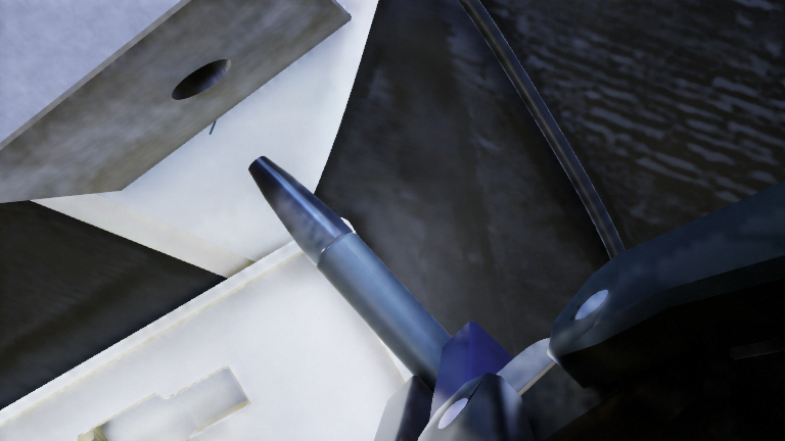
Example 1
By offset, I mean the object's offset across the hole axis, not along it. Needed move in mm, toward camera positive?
-2.6 mm
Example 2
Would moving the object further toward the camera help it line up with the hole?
No
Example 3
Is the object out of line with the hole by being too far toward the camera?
Yes
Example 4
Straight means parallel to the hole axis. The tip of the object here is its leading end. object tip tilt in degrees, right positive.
-7.6
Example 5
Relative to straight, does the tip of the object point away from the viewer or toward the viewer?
away
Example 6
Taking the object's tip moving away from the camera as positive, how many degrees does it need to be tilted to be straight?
-12.5°
